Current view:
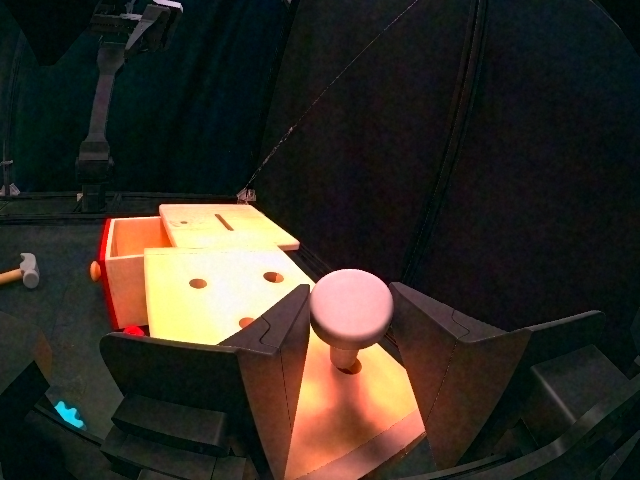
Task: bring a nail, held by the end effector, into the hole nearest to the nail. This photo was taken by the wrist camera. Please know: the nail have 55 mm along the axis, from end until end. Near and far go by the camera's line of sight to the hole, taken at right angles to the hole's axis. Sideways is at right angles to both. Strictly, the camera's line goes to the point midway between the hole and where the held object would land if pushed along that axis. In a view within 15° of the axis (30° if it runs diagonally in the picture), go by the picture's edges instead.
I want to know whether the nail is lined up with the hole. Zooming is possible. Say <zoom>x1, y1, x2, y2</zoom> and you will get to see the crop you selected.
<zoom>270, 280, 420, 430</zoom>
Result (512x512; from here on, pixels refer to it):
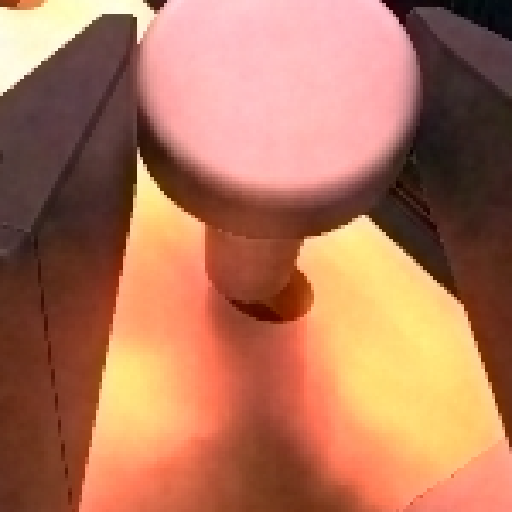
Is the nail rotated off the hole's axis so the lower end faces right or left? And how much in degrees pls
Right, 4°
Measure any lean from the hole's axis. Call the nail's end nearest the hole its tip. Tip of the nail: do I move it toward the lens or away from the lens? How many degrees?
Toward the lens, 26°
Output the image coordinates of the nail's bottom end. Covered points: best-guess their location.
(248, 262)
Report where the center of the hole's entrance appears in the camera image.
(266, 286)
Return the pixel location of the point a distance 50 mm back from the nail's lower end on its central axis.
(276, 92)
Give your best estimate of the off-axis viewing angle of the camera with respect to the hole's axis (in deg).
47°
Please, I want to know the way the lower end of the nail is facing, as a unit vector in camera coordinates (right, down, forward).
[0.00, 0.73, 0.68]
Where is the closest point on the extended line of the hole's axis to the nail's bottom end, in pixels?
(274, 267)
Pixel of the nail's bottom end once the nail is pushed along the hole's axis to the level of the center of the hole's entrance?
(240, 281)
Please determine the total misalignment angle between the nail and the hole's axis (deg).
26°
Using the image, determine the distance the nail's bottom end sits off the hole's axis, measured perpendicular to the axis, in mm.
4.3 mm
